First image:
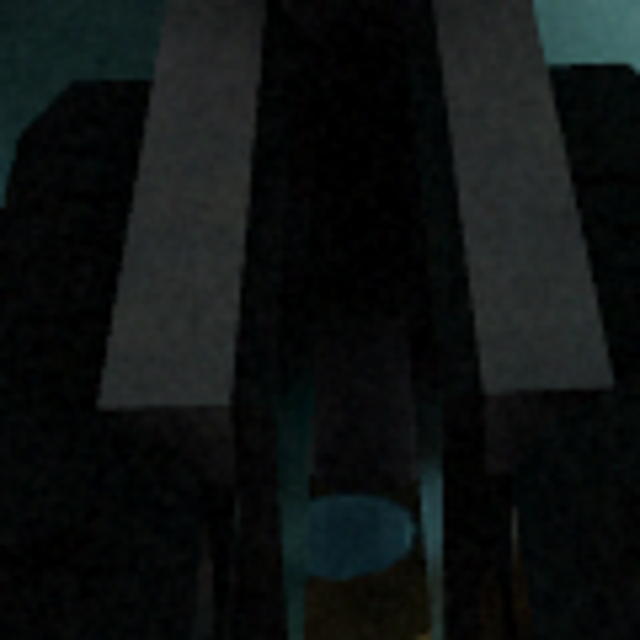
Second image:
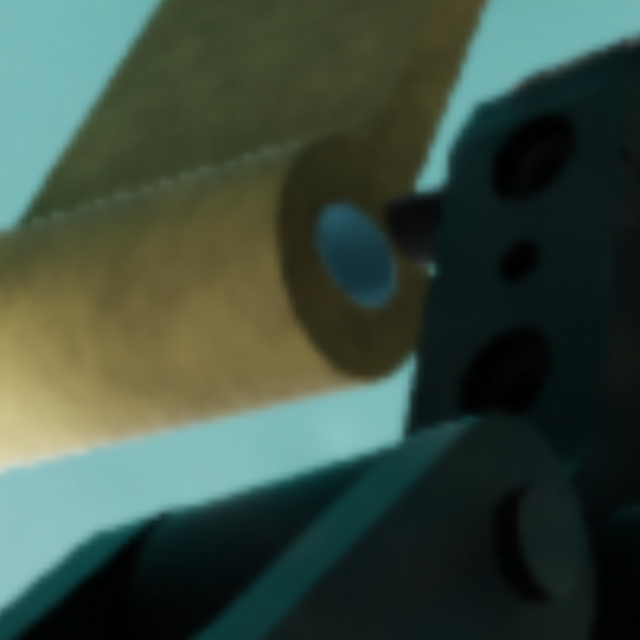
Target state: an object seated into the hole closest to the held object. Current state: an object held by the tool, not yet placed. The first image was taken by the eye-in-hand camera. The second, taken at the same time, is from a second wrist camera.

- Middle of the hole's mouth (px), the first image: (342,535)
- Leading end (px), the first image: (365,466)
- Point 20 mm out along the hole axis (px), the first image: (328,287)
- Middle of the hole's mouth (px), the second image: (356,254)
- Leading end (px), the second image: (412,231)
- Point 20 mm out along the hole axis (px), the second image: (574,196)
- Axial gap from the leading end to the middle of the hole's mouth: 3.6 mm
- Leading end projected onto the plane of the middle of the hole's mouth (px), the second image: (375,241)
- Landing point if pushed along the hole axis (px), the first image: (367,507)
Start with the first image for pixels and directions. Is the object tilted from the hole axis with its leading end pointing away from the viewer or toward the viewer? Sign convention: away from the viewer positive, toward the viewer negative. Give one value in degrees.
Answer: +3
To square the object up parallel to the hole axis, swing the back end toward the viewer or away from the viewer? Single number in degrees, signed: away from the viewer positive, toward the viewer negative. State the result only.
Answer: +3
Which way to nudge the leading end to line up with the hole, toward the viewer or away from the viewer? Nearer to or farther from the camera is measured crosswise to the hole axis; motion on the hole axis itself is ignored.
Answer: Toward
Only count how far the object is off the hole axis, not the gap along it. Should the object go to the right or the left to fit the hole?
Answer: It should go to the left.
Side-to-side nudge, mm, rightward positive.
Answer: -1.6 mm
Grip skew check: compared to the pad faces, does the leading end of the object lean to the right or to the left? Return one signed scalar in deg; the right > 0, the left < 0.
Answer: 0
